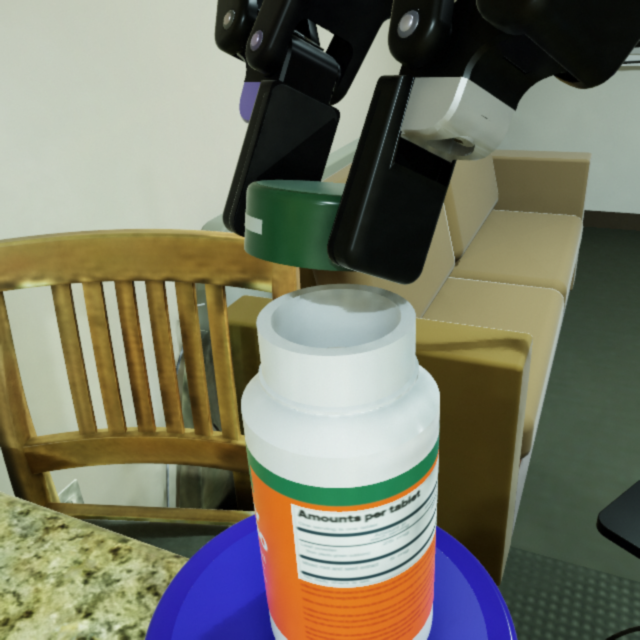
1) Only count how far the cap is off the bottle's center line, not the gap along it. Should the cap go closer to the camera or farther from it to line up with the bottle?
Closer
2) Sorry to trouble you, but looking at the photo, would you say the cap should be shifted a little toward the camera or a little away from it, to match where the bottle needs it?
toward
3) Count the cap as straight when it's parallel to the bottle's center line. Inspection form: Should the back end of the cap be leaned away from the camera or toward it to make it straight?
The back end should be leaned 10.5° toward the camera.
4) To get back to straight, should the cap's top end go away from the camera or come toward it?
Toward
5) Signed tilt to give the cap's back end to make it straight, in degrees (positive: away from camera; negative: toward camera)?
-10.5°
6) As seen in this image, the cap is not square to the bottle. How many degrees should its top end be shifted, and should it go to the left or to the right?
7.7 degrees, to the left
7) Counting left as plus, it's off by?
1.4 mm
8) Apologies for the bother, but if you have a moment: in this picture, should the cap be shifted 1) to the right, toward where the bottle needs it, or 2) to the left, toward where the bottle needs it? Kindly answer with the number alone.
1
